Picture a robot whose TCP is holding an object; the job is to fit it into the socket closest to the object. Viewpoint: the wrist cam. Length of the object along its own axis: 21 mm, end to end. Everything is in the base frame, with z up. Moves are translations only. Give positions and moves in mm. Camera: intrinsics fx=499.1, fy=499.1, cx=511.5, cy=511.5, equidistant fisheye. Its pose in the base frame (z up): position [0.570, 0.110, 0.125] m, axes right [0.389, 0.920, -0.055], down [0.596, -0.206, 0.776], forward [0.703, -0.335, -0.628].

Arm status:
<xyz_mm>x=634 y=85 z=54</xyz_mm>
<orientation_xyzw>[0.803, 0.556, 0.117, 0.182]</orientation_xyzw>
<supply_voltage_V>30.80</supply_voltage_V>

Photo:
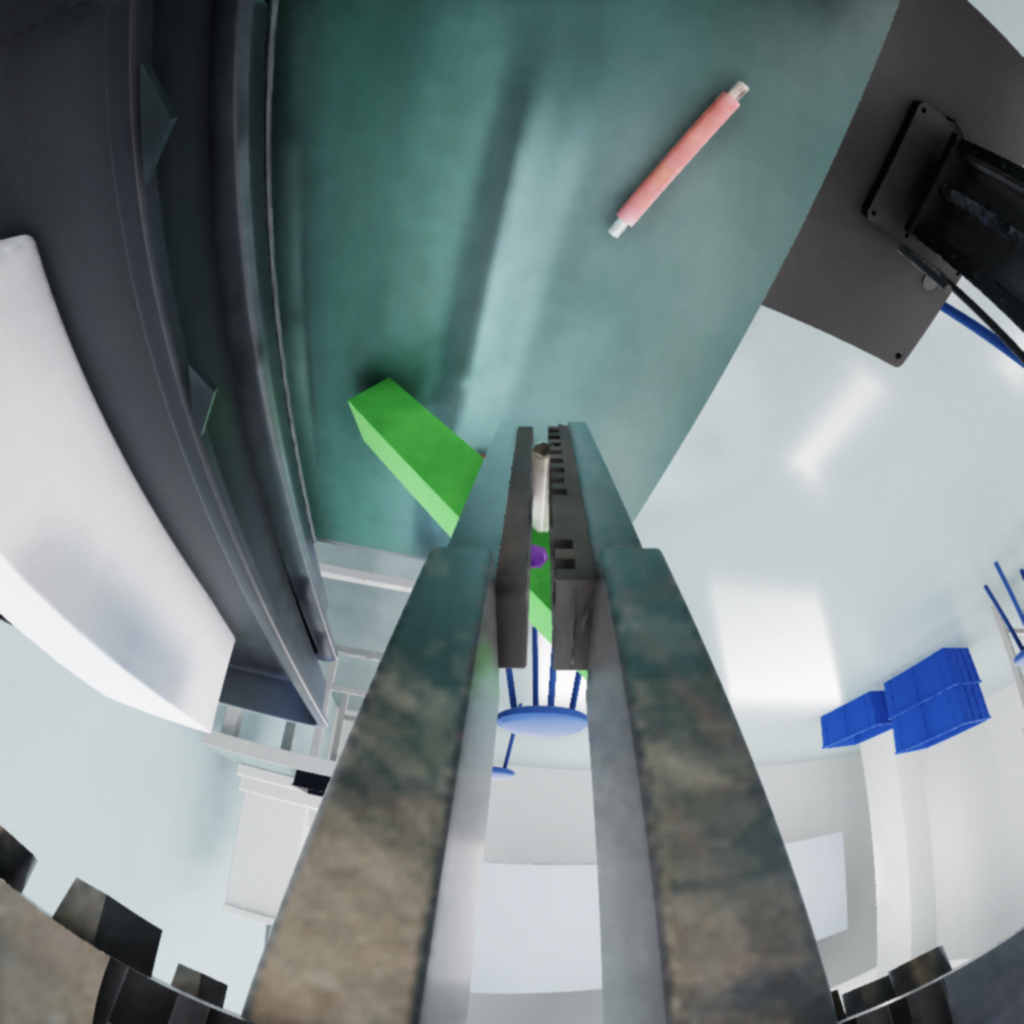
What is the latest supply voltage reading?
30.80 V

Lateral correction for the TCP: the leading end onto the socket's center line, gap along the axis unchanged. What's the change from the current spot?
x=-1 y=-2 z=4
